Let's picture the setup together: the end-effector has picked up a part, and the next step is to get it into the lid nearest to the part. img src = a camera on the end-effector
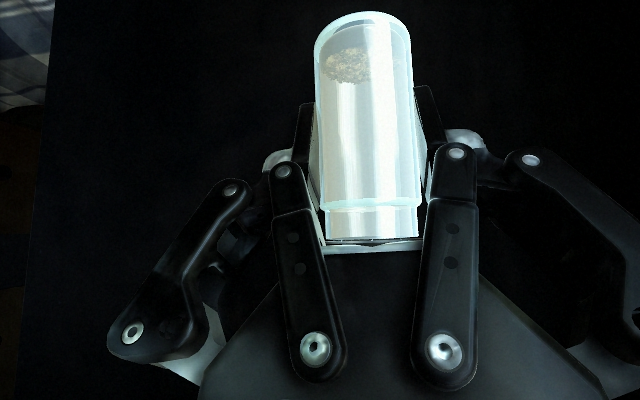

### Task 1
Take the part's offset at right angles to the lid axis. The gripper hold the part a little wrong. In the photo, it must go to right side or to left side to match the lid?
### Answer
Right side
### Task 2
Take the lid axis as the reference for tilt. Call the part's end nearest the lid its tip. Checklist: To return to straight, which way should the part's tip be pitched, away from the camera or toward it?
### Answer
The tip should be pitched 2° toward the camera.
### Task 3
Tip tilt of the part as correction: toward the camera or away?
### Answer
As correction, the tip should be tilted 2° toward the camera.
